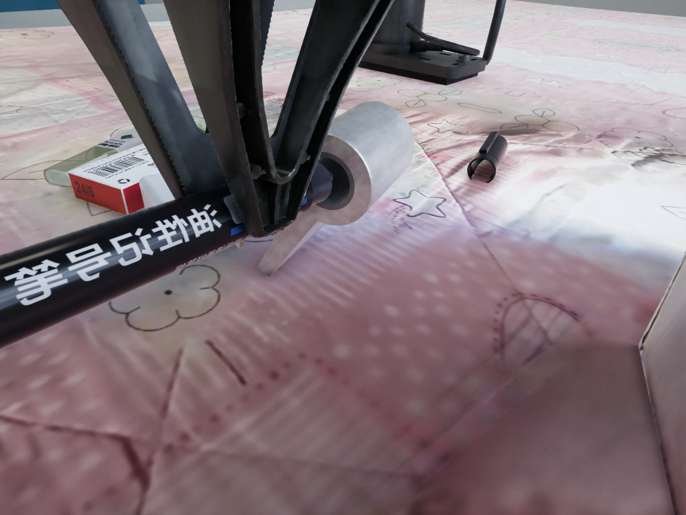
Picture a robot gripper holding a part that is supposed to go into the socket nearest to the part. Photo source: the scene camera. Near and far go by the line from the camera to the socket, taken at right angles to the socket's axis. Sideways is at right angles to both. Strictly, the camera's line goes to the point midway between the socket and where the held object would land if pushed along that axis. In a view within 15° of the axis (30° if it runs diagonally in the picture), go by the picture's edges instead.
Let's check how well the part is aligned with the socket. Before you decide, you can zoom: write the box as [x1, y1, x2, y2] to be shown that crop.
[220, 90, 410, 280]
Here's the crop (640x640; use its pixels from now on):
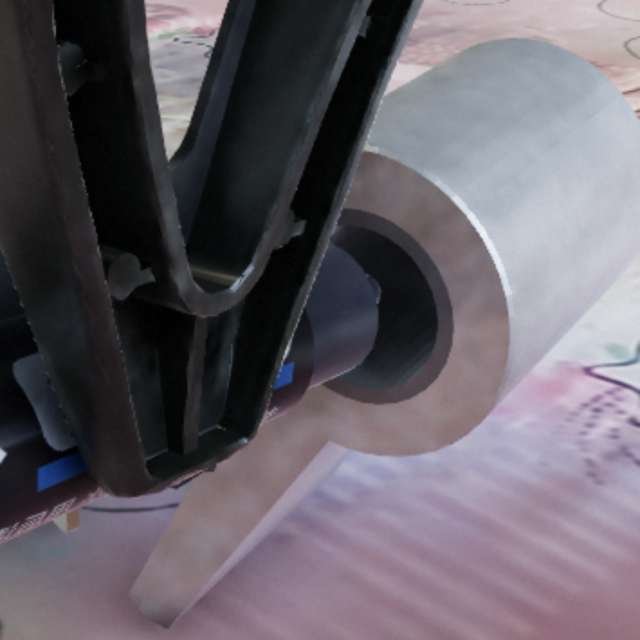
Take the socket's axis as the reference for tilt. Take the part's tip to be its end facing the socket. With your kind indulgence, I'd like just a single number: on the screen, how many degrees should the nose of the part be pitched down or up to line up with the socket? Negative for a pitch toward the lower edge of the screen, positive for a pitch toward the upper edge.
+10°
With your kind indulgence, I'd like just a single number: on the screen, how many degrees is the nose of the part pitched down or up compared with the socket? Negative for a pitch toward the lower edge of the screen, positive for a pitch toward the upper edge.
-10°
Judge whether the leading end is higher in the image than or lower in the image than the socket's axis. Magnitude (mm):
Higher, 0.7 mm
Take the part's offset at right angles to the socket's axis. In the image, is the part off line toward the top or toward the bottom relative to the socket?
Toward the top
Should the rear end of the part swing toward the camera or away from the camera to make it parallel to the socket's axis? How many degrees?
Toward, 1°
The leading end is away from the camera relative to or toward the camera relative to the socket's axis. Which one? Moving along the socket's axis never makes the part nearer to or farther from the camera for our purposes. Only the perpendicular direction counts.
Toward
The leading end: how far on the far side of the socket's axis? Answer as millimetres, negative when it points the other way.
-4.4
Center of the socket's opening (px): [359, 309]
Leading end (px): [372, 288]
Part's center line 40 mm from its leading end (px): [52, 411]
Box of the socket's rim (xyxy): [284, 225, 437, 389]
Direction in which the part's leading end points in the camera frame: [0.54, -0.35, 0.76]
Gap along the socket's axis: 2.6 mm
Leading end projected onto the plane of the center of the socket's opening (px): [385, 278]
